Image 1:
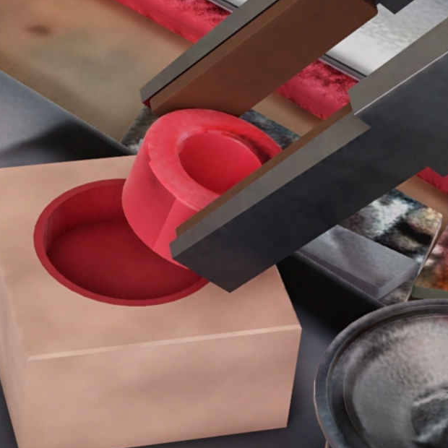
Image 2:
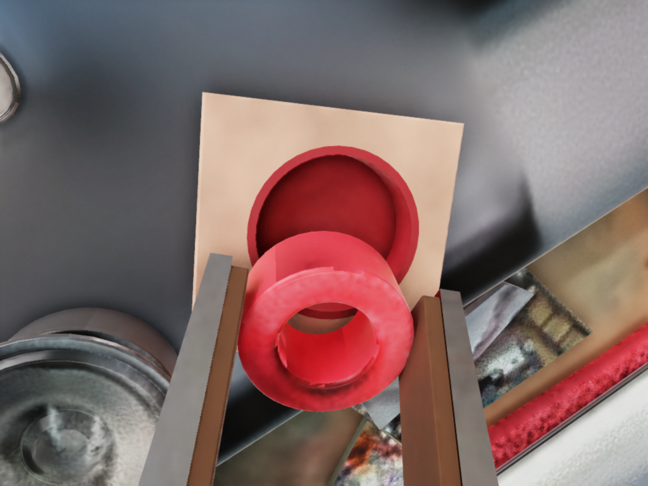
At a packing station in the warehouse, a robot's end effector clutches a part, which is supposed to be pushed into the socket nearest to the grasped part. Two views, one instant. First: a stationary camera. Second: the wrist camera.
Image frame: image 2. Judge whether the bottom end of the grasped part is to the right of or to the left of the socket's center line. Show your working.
Leading end at [319, 299], socket at [336, 235]
Gap along the axis ≈ 7.6 mm
Pushed straight in, it lands at [312, 288]
Its miss has a component of 24.0 px to the left
Scale that way ≈ 4.55 px/mm
Offset = 24.0 / 4.55 = 5.3 mm
=> left
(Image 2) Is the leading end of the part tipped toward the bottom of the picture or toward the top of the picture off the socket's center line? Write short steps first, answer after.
Leading end at [319, 299]
10 mm back along its center line: [324, 328]
If it were straight, that would be at [331, 317]
The difference has a component of 11.2 px toward the bottom of the picture
At about 5.16 px/mm, that's 11.2 / 5.16 = 2.2 mm
Its back end leans asin(2.2 / 10) = 13° that way, so its leading end points toward the top of the picture
=> up
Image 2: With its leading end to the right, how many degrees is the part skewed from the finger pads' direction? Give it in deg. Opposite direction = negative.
-3
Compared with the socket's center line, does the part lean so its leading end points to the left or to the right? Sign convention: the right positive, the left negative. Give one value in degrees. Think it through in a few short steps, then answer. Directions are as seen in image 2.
Leading end at [319, 299]
10 mm back along its center line: [324, 328]
If it were straight, that would be at [331, 317]
The difference has a component of 6.1 px to the left
At about 5.36 px/mm, that's 6.1 / 5.36 = 1.1 mm
Its back end leans asin(1.1 / 10) = 6° that way, so its leading end points to the right
=> 6
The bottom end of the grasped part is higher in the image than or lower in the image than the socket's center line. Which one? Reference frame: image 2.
lower
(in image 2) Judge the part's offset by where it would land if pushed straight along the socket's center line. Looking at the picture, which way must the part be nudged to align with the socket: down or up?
Up
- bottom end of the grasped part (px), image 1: [196, 218]
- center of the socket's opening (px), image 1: [130, 240]
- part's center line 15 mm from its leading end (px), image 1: [222, 163]
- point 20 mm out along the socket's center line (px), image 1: [136, 161]
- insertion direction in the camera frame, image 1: [-0.09, 0.75, 0.65]
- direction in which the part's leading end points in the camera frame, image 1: [-0.33, 0.69, 0.64]
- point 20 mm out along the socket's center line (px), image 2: [364, 258]
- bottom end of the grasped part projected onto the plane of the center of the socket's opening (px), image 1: [193, 248]
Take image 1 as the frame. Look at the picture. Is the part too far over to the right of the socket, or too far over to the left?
right
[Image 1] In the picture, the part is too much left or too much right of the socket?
Too much right
